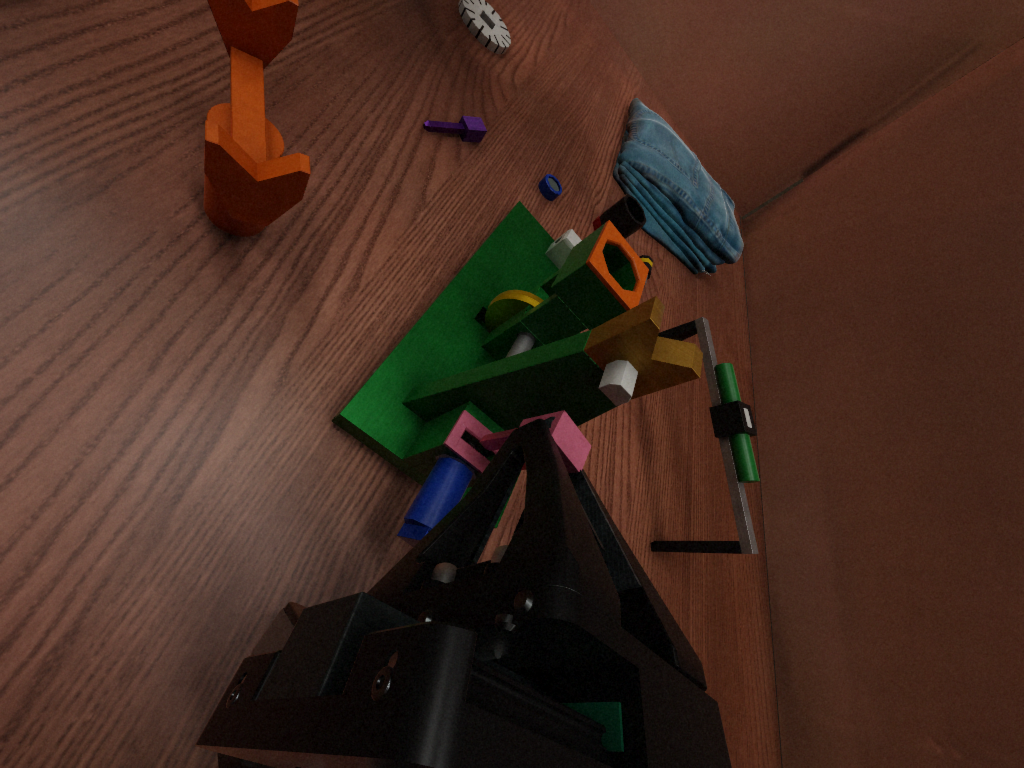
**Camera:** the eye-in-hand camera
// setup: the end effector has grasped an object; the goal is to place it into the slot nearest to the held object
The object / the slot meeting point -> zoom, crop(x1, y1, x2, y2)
crop(430, 380, 590, 540)
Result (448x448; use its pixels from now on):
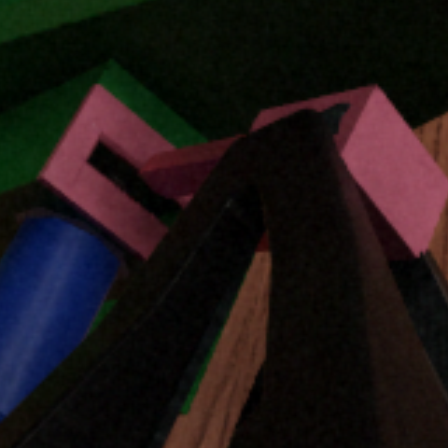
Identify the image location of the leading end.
(176, 207)
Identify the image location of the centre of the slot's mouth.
(141, 185)
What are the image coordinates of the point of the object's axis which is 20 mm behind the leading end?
(265, 193)
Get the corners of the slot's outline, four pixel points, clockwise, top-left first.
(103, 135), (191, 207), (178, 234), (88, 161)
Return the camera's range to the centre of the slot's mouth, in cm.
18.7 cm
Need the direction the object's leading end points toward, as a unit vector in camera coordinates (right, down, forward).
[-0.69, 0.23, 0.69]
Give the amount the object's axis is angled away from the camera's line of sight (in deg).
41.6
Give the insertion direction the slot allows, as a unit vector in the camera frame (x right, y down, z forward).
[-0.61, 0.30, 0.73]
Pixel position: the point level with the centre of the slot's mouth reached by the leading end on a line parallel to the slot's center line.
(140, 217)
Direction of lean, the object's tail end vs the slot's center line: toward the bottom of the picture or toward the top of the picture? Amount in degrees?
4.7° down
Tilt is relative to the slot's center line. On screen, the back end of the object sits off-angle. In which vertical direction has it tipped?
Down
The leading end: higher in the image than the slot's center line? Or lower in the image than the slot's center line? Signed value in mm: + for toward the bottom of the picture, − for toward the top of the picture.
+5.1
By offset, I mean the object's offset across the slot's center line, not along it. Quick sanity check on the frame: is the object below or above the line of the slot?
Below
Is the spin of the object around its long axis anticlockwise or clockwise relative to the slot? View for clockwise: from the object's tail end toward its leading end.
Clockwise
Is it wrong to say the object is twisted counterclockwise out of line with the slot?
Yes
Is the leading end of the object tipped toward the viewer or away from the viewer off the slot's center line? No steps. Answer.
Toward
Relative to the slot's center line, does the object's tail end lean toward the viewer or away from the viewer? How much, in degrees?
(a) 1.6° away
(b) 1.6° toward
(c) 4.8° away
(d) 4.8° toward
c
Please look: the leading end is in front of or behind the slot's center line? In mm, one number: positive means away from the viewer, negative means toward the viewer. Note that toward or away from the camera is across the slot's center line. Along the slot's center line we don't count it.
-1.9
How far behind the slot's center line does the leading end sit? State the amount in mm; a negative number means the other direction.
-1.9
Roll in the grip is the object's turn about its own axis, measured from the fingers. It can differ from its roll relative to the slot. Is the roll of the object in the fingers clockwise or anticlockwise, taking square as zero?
Clockwise
